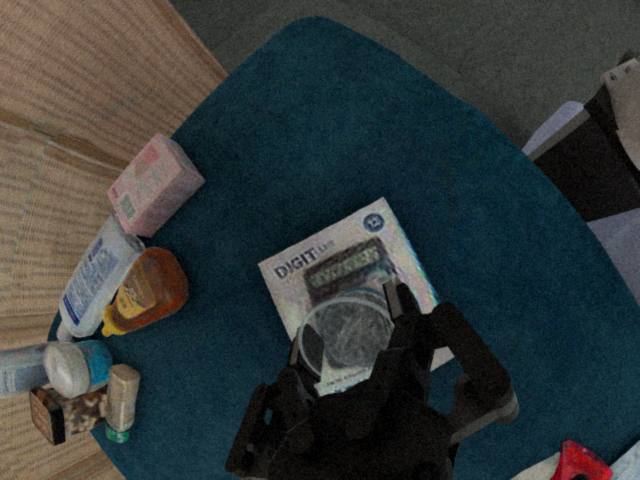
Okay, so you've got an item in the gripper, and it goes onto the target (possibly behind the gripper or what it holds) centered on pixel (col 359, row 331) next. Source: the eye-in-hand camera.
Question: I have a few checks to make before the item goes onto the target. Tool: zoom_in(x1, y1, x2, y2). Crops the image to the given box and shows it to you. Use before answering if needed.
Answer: zoom_in(250, 270, 440, 460)
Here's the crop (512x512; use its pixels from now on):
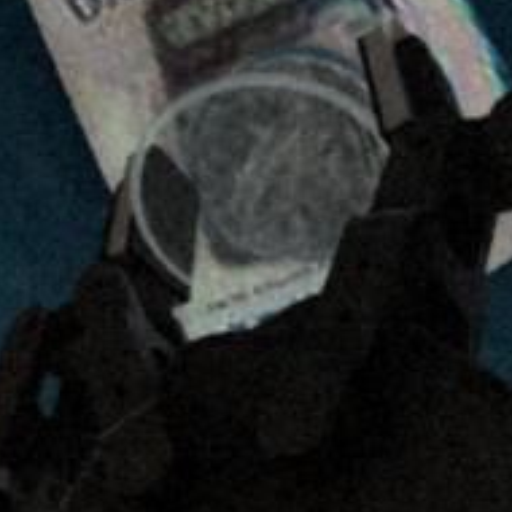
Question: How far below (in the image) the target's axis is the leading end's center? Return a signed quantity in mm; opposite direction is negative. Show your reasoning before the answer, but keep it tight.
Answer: Leading end at (271, 188), target at (294, 164)
Gap along the axis ≈ 31.7 mm
Pushed straight on, it lands at (279, 160)
Its miss has a component of 4.0 px up in the image
Scale that way ≈ 3.82 px/mm
Offset = 4.0 / 3.82 = 1.0 mm
Final answer: -1.0
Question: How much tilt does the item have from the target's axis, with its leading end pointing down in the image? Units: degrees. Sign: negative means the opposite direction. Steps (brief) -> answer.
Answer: Leading end at (271, 188)
10 mm back along its center line: (265, 212)
If it were straight, that would be at (268, 198)
The difference has a component of 13.9 px down in the image
At about 4.67 px/mm, that's 13.9 / 4.67 = 3.0 mm
Its tail end leans asin(3.0 / 10) = 17° that way, so its leading end points up in the image
Final answer: -17
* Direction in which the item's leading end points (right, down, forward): [0.21, -0.20, 0.96]
